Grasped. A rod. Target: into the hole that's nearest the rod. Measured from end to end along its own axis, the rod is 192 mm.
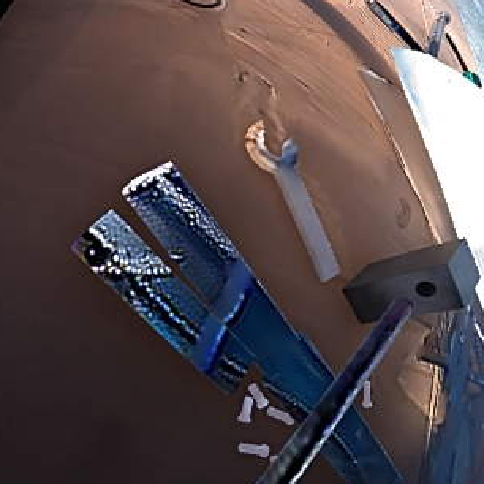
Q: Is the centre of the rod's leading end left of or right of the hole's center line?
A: Left
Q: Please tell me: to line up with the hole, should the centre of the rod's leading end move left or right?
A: Right
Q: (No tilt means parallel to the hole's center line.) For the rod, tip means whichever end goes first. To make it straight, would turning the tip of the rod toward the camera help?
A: Yes
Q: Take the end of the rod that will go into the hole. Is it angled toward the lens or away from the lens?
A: Away from the lens
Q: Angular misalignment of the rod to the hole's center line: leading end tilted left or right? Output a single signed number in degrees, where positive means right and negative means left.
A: -2
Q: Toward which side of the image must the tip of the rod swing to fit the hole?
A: Right
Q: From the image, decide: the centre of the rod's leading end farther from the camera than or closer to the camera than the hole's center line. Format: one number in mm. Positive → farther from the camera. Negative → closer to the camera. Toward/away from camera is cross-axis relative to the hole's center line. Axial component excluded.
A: -3
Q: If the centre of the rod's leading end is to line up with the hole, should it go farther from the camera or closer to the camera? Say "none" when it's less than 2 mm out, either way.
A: Farther
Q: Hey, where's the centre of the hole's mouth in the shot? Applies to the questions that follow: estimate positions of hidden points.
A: (425, 289)
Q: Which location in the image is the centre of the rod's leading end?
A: (403, 304)
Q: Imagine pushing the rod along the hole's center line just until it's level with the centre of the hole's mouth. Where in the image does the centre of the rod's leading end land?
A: (421, 279)
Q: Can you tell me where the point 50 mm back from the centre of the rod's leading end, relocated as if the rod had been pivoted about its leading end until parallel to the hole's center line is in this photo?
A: (334, 393)
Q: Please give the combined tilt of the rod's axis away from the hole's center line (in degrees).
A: 4°
